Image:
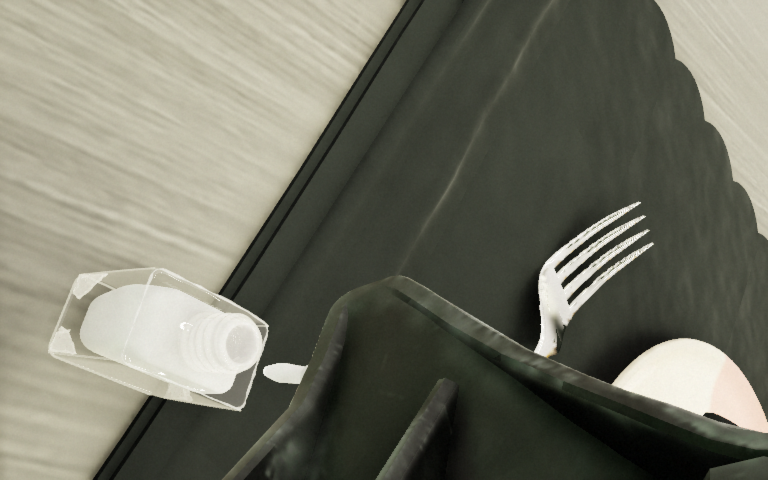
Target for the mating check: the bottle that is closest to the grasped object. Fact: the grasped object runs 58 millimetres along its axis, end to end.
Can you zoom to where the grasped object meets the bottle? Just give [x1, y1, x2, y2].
[210, 310, 340, 440]
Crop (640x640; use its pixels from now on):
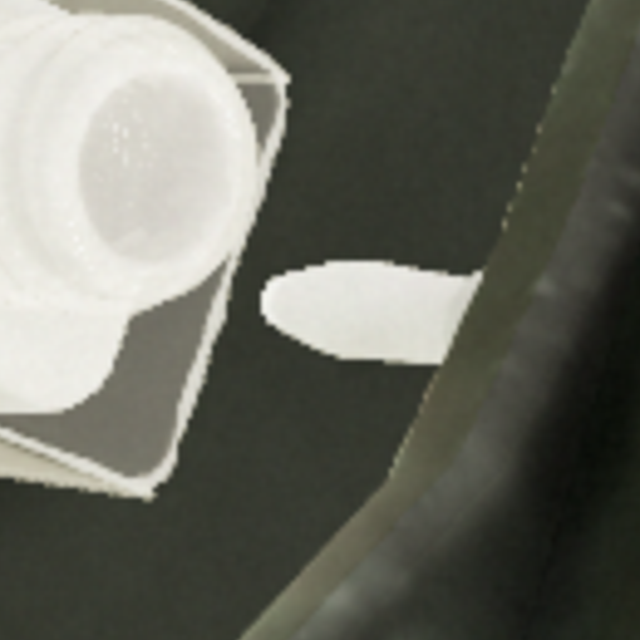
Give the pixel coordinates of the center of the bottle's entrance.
(158, 168)
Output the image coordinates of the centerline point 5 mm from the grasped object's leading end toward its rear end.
(367, 310)
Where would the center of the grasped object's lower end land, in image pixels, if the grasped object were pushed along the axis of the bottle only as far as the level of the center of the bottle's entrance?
(235, 296)
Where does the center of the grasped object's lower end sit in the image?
(285, 300)
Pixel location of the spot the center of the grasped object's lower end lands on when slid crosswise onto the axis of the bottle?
(208, 170)
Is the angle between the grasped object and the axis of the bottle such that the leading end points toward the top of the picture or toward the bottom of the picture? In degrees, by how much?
1° up
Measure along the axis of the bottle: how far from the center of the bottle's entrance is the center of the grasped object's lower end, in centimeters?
0.3 cm
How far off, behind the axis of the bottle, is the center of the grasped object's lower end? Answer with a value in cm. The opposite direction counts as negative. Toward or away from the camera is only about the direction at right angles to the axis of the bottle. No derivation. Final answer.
0.4
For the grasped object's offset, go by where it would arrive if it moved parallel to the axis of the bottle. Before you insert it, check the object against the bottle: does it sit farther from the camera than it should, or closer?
Farther
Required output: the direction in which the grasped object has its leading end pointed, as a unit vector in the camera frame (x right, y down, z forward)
[-0.71, 0.02, 0.70]
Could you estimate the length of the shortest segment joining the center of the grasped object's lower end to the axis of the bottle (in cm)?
0.6
